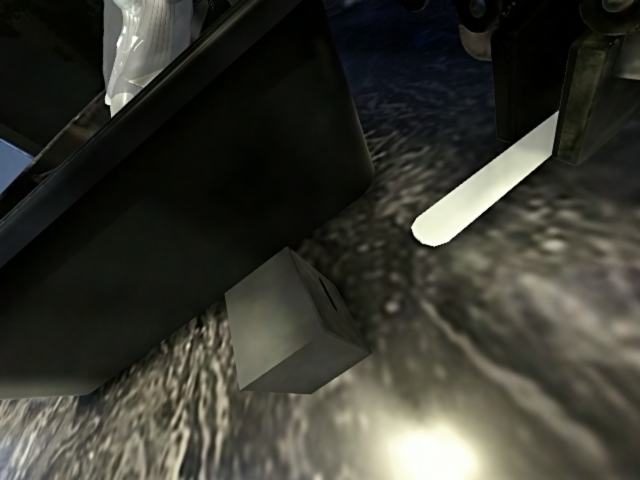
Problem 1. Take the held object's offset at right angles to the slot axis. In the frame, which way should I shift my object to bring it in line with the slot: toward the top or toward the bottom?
top
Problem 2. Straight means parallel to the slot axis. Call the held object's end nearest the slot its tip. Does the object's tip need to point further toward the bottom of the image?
No
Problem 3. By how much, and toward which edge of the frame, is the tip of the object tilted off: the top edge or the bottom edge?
4° toward the bottom edge
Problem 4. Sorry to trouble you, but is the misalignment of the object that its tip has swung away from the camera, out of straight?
No
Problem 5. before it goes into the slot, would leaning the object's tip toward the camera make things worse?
yes
